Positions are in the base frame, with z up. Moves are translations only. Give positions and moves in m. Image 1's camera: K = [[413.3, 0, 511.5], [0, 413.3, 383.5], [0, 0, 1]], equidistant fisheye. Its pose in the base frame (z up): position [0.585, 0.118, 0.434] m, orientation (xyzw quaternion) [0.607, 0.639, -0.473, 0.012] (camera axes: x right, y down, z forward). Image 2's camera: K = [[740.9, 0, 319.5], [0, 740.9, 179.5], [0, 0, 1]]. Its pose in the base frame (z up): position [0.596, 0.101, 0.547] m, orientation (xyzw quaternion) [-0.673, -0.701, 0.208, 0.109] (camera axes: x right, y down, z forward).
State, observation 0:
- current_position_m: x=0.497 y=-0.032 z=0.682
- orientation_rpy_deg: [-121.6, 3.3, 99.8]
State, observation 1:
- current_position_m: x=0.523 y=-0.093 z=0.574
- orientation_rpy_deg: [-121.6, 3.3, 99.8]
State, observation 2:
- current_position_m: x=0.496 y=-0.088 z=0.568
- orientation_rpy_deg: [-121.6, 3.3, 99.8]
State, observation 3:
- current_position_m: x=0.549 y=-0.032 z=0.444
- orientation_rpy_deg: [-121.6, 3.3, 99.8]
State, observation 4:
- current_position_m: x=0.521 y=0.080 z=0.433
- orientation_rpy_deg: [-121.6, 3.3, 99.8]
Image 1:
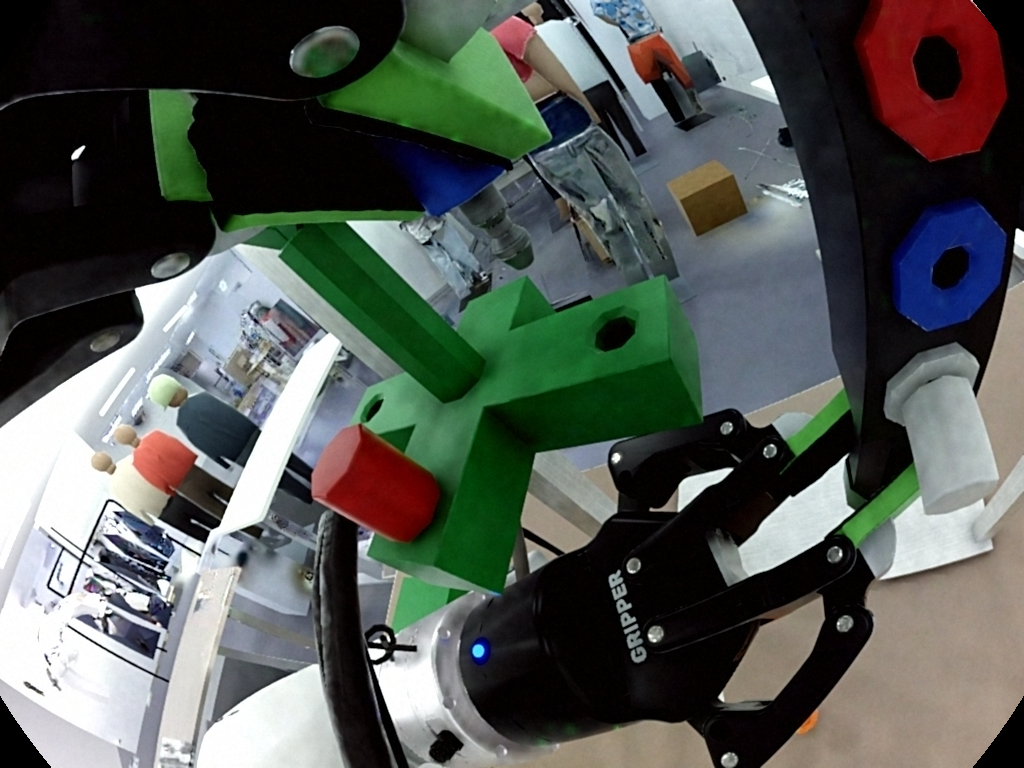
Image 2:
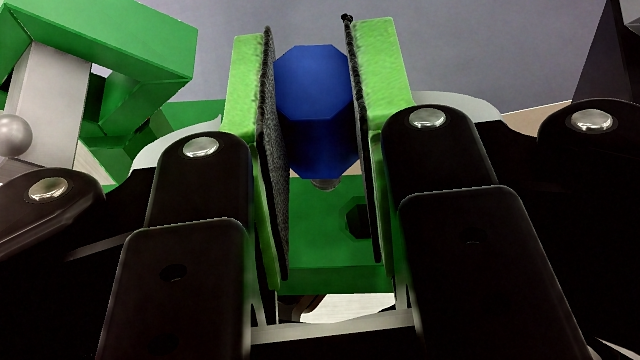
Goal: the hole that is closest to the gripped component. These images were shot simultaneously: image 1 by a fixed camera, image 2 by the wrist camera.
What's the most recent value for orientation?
[-121.6, 3.3, 99.8]
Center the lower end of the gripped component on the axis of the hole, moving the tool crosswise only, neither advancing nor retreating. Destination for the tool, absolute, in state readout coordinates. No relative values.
x=0.520 y=0.086 z=0.433
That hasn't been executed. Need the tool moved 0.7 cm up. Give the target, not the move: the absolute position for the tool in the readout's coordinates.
x=0.521 y=0.080 z=0.440
